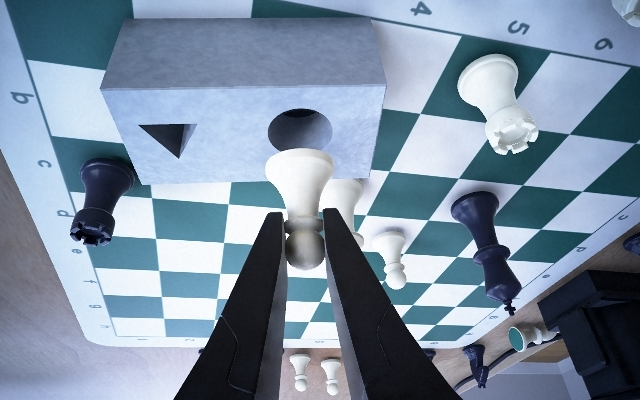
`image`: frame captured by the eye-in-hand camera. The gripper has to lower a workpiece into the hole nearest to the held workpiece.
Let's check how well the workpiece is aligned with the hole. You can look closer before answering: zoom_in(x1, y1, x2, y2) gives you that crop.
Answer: zoom_in(150, 0, 470, 320)
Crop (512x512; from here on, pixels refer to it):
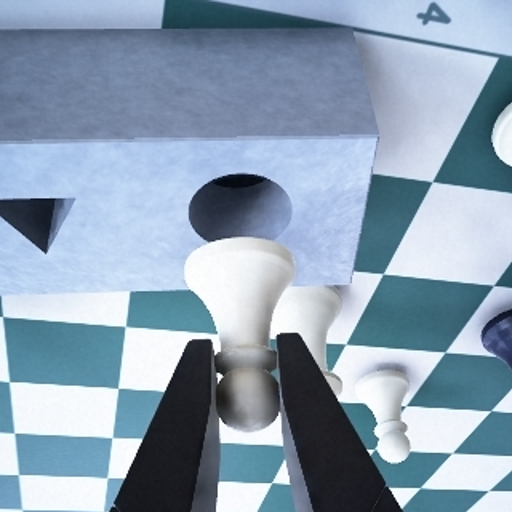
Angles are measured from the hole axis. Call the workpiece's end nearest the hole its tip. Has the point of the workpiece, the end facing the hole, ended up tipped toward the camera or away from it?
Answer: Toward the camera
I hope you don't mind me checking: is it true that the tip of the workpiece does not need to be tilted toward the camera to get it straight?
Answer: Yes
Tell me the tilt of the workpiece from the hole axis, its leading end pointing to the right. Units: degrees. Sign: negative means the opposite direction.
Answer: 0
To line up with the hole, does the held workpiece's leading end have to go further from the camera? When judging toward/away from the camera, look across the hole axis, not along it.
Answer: yes
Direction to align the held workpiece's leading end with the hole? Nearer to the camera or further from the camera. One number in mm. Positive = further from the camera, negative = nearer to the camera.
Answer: +4.2
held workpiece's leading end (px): [239, 261]
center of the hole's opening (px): [240, 213]
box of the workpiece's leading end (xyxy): [184, 233, 294, 286]
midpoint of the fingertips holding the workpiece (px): [239, 352]
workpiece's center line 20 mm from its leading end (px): [246, 362]
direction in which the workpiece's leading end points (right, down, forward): [-0.07, -0.91, 0.40]
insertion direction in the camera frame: [-0.07, -0.79, 0.60]
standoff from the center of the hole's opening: 17.1 mm
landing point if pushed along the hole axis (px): [236, 198]
